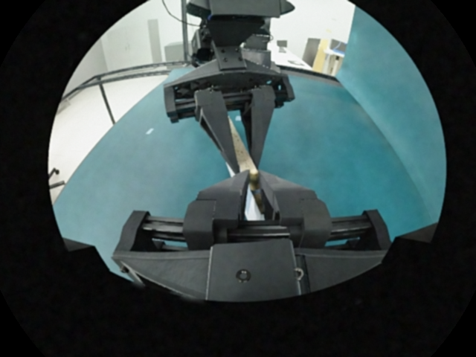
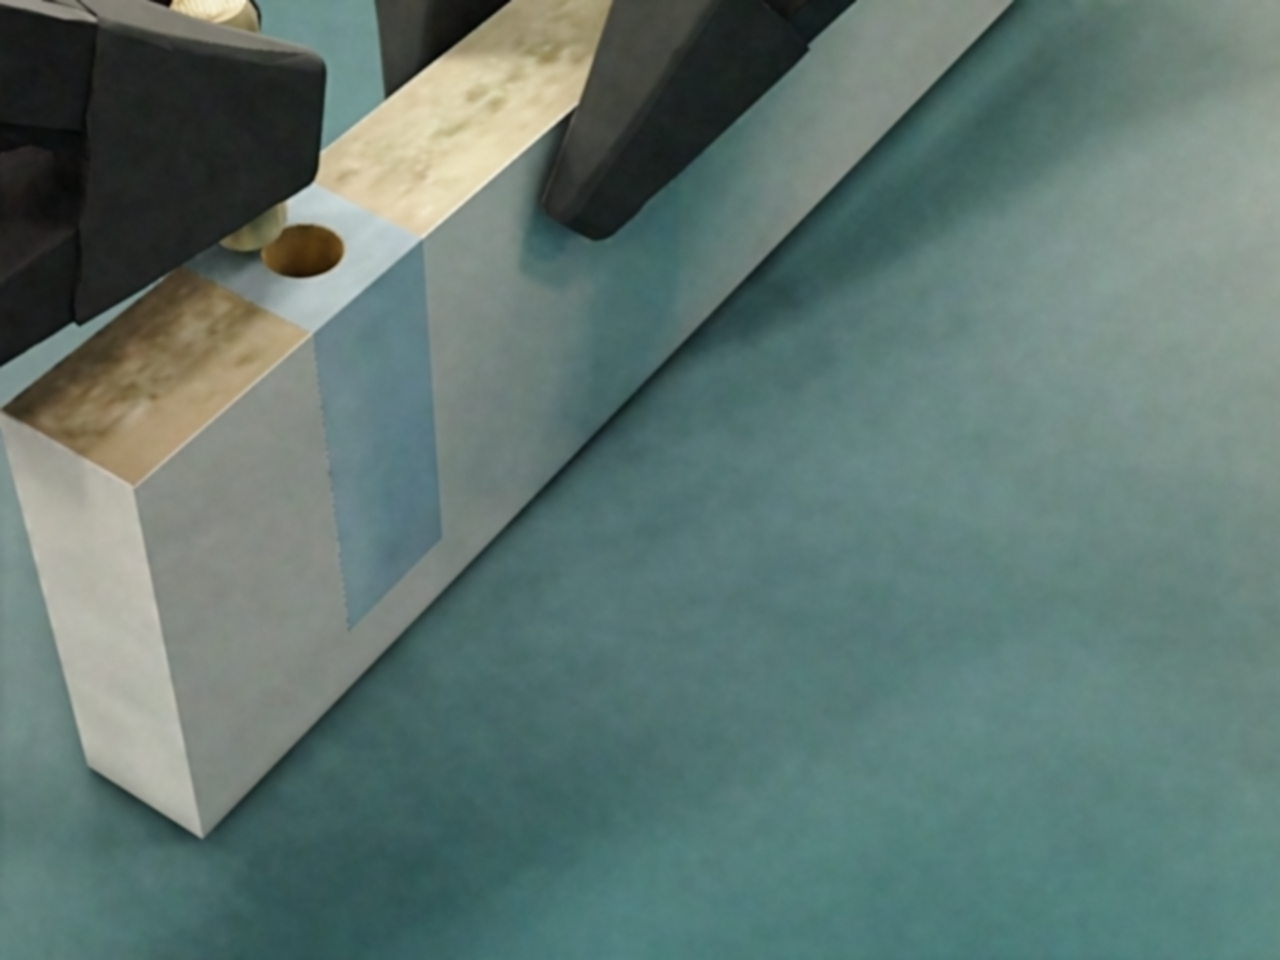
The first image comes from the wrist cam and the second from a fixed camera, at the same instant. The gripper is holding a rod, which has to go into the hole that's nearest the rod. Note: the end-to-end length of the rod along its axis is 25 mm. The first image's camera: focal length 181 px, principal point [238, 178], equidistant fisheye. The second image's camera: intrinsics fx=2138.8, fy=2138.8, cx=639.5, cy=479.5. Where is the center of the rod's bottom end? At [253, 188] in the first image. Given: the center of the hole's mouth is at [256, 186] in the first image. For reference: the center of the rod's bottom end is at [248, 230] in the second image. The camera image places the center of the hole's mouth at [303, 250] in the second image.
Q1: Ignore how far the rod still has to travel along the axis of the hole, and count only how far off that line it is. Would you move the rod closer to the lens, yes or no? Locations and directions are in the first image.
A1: No
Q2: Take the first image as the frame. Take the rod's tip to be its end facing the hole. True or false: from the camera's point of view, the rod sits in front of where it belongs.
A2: True
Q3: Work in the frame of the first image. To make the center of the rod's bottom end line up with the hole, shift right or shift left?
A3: right
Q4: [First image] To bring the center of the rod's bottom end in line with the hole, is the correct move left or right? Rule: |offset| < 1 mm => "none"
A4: right
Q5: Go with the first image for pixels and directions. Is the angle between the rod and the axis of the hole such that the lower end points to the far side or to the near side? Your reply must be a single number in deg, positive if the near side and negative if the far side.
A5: -2
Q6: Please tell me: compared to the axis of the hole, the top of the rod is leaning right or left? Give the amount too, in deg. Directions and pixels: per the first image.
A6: left, 4°
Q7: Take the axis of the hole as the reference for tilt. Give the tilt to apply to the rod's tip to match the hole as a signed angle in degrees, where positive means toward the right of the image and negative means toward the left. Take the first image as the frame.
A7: -4°
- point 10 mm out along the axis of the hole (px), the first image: [258, 180]
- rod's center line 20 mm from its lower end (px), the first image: [253, 175]
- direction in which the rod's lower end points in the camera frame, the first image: [0.04, 0.64, 0.77]
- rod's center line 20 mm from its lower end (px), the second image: [216, 50]
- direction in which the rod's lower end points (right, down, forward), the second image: [0.02, 0.72, 0.69]
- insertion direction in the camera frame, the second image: [-0.05, 0.69, 0.73]
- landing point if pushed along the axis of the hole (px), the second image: [250, 242]
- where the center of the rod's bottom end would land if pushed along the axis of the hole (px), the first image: [253, 189]
